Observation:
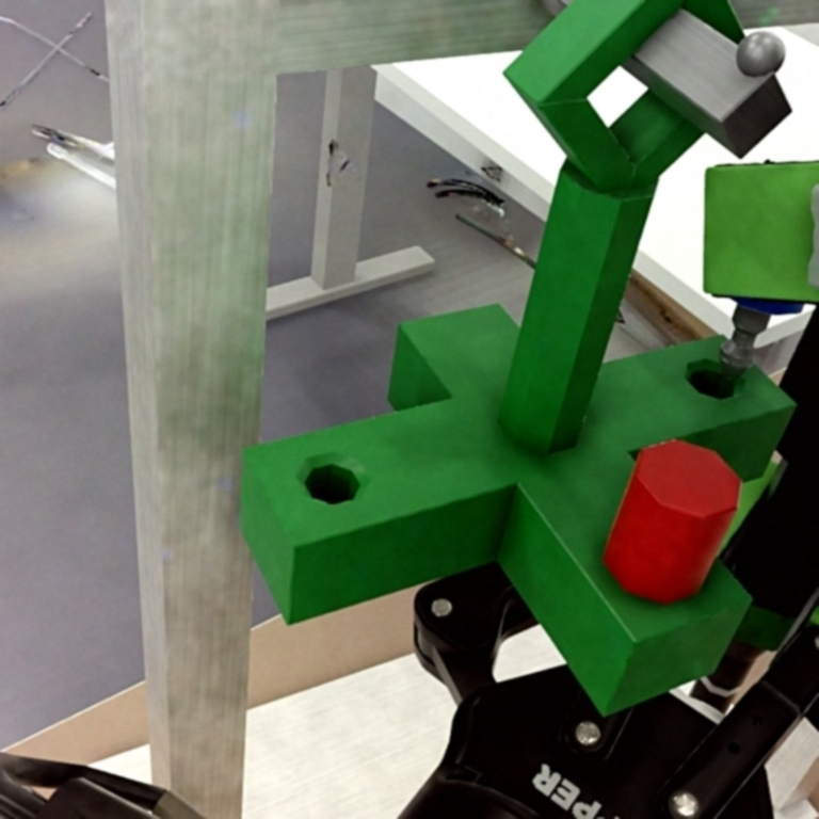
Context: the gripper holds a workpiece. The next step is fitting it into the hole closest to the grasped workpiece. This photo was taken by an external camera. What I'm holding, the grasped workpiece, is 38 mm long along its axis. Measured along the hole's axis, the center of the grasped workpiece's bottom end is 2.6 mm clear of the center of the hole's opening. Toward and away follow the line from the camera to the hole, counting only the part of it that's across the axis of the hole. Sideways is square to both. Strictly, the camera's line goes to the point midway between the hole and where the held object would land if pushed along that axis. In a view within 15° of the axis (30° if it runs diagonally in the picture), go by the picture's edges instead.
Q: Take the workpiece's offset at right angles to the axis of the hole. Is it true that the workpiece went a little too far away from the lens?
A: No

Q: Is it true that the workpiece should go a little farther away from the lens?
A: Yes

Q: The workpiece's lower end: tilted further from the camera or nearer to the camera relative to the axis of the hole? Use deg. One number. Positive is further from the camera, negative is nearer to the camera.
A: -13.1

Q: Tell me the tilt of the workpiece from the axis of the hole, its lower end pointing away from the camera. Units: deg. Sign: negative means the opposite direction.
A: -13.1

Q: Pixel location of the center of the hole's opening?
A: [714, 379]

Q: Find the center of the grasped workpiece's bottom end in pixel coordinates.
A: [729, 376]

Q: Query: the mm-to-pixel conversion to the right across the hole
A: 5.1

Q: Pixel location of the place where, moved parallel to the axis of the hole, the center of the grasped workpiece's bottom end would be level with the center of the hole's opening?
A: [725, 386]
